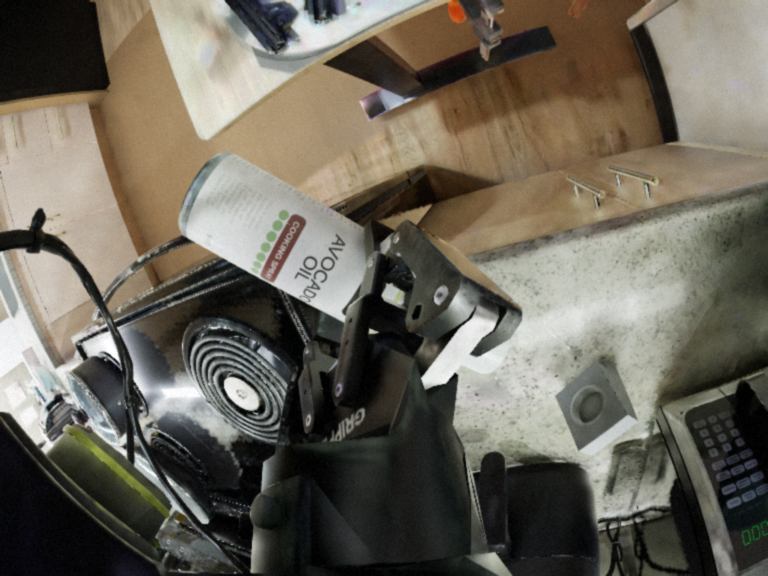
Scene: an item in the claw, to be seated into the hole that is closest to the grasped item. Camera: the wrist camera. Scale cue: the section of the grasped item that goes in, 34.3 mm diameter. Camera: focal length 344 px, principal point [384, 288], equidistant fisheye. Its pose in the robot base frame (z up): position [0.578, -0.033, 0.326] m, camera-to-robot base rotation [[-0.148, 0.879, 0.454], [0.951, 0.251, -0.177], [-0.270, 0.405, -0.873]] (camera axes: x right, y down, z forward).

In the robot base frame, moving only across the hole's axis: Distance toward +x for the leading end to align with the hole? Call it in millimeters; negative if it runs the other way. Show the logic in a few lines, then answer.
Move toward the bottom of the picture ≈ 0.0 mm, along [0.83, -0.24, 0.49]
Move further from the camera ≈ 14.8 mm, along [0.35, -0.46, -0.82]
x: 0.0 × 0.83 + 14.8 × 0.35 = 5.2 mm
Final answer: 5.2
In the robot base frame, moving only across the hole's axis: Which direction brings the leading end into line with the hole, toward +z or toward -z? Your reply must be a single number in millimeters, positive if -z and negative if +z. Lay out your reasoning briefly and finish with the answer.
Move toward the bottom of the picture ≈ 0.0 mm, along [0.83, -0.24, 0.49]
Move further from the camera ≈ 14.8 mm, along [0.35, -0.46, -0.82]
z: 0.0 × 0.49 + 14.8 × -0.82 = -12.1 mm
Final answer: 12.1
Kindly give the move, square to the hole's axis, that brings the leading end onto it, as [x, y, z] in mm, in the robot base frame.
[5.2, -6.8, -12.1]
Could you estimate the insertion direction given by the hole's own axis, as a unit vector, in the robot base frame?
[0.43, 0.85, -0.30]
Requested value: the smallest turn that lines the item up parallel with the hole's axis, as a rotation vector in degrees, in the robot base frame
[0, 0, 0]
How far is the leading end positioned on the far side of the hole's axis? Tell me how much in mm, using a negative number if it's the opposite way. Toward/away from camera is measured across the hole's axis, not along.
-14.8
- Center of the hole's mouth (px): [587, 405]
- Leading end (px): [492, 351]
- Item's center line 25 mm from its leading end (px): [466, 337]
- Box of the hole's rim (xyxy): [572, 387, 603, 422]
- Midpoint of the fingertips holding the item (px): [356, 265]
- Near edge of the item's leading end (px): [505, 359]
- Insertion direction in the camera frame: [0.83, 0.47, 0.30]
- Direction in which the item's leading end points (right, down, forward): [0.83, 0.47, 0.30]
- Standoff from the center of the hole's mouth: 160.9 mm
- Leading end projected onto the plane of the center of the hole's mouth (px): [597, 410]
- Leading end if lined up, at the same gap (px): [481, 345]
